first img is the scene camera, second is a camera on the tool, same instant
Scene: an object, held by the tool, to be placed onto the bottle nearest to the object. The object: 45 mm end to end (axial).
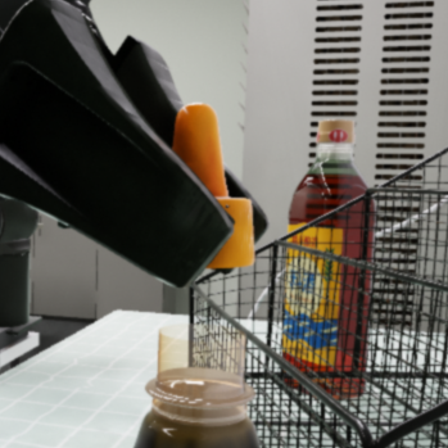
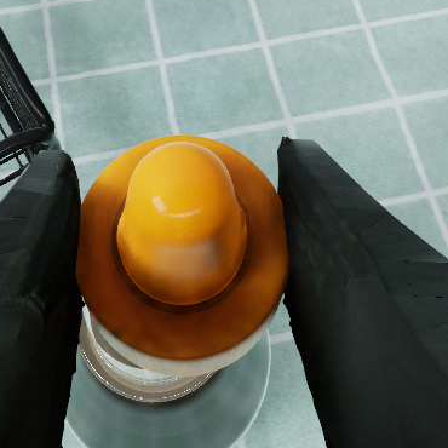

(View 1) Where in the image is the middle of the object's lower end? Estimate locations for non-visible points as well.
(197, 264)

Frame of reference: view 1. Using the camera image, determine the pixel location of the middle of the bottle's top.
(200, 378)

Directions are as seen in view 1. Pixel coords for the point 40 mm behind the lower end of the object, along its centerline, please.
(196, 120)

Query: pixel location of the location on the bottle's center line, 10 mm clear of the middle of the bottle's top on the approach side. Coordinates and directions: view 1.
(201, 345)

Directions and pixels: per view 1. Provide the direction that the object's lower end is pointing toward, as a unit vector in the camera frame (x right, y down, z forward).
[0.01, 1.00, 0.06]

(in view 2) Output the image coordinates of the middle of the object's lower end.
(182, 263)

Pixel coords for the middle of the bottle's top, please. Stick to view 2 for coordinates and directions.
(154, 306)

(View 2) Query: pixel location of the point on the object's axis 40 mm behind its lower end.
(180, 193)

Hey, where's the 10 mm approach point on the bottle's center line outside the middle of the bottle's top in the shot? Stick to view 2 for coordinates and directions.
(152, 295)

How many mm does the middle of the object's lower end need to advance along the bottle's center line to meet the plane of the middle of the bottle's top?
34 mm

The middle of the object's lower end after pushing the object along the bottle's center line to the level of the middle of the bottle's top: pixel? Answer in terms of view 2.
(182, 306)

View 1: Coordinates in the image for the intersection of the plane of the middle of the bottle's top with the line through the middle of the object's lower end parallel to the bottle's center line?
(193, 383)

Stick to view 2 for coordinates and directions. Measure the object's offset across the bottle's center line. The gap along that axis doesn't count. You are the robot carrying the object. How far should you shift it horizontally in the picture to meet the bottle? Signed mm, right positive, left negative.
-5 mm

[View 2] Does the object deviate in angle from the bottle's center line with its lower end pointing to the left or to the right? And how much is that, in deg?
0°

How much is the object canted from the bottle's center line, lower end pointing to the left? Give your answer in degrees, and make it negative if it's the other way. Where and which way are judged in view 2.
0

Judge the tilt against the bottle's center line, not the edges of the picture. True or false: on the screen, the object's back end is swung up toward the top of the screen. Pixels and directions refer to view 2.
False

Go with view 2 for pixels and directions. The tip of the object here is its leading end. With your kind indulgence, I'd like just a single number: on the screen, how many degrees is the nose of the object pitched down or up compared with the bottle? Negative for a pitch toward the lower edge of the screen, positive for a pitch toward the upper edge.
+3°

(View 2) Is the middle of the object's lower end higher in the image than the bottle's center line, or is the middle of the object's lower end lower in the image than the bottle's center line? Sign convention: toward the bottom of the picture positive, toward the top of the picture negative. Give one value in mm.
0

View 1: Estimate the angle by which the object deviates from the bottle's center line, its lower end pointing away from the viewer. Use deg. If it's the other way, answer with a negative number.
-1
